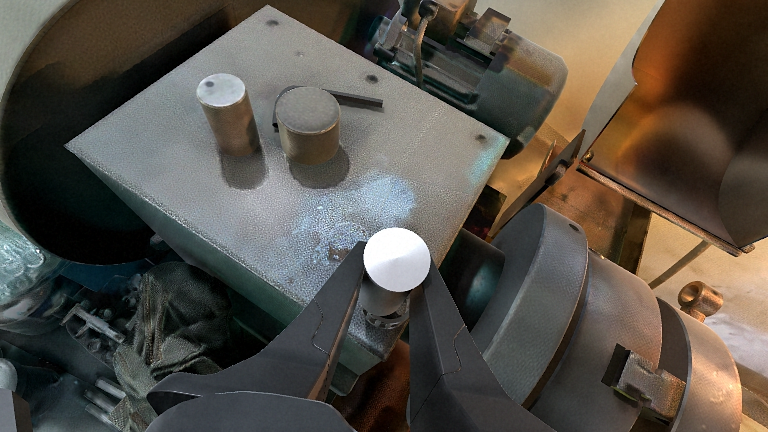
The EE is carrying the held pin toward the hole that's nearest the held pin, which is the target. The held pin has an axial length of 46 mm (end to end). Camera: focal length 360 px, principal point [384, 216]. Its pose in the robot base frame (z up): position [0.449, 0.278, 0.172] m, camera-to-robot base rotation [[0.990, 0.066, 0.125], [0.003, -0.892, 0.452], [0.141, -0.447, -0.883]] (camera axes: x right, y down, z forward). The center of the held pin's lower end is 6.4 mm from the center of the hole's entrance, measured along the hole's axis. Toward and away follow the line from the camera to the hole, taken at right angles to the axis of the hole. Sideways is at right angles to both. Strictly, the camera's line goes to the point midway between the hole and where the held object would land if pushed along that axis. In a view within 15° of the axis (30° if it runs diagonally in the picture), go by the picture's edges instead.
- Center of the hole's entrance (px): [389, 296]
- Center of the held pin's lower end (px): [380, 292]
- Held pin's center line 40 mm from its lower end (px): [394, 263]
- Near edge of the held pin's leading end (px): [369, 312]
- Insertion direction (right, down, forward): [-0.14, 0.45, 0.88]
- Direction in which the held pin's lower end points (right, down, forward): [-0.12, 0.44, 0.89]
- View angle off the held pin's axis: 15°
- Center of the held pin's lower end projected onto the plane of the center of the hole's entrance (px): [378, 296]

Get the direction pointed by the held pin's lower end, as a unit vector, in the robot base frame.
[0.02, 0.01, -1.00]

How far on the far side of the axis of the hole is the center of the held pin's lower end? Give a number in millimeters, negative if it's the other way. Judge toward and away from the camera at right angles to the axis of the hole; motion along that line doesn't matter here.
-2.8

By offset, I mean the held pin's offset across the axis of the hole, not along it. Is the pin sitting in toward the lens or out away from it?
in

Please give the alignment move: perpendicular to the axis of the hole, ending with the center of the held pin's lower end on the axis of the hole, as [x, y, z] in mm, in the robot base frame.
[5.0, 0.4, 0.0]

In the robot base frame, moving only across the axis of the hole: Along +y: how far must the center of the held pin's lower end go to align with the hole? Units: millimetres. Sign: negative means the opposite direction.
0.4
